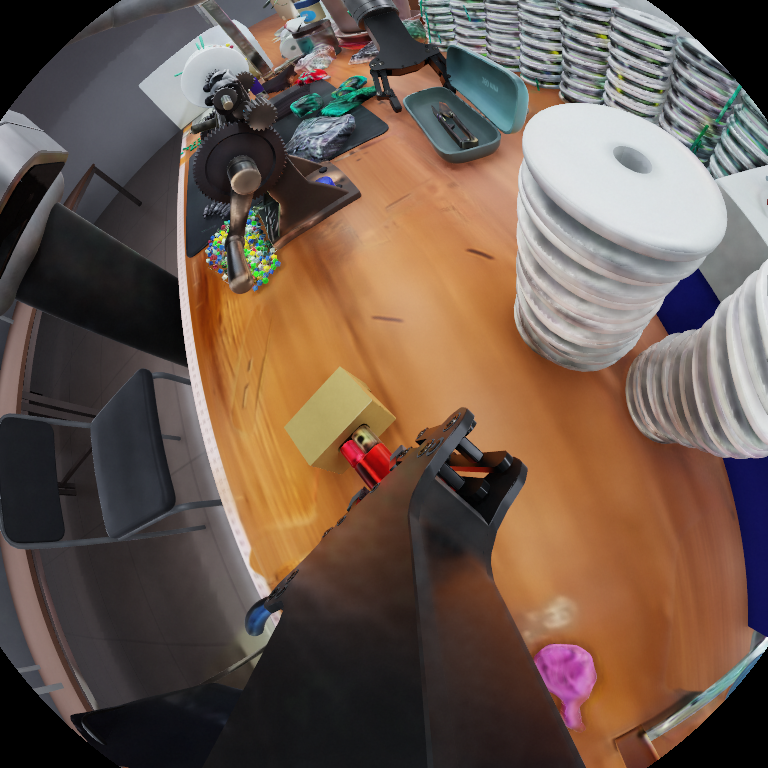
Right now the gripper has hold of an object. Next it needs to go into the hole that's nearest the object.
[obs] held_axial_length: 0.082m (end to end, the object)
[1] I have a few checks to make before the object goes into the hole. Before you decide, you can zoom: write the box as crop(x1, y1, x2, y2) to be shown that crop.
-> crop(310, 400, 410, 500)
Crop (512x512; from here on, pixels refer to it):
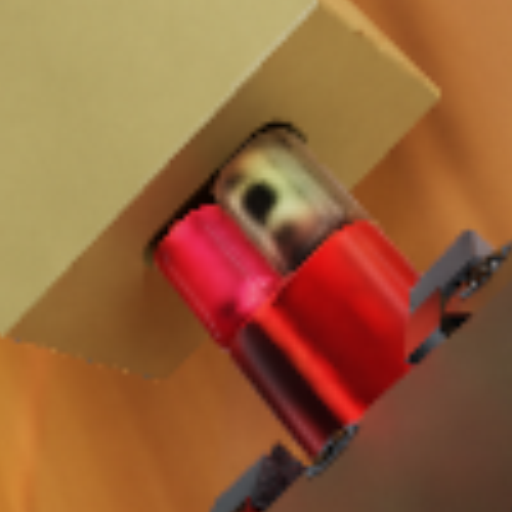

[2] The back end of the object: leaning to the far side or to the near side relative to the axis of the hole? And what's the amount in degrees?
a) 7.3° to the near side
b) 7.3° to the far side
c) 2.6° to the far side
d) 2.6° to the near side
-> a

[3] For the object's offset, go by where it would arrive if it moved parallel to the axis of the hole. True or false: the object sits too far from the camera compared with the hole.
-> False

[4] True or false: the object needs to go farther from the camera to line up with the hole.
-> True

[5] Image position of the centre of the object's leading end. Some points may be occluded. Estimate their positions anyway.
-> (224, 197)

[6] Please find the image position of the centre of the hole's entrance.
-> (226, 200)

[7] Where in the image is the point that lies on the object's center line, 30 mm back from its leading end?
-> (378, 381)

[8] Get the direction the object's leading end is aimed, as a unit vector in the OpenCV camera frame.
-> [-0.56, -0.51, 0.65]

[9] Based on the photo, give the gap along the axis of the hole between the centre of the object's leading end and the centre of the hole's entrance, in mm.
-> 0.8 mm

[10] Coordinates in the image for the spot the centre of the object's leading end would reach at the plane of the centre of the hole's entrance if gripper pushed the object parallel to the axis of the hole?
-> (220, 193)

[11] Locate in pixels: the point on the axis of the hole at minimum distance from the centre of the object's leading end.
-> (230, 205)
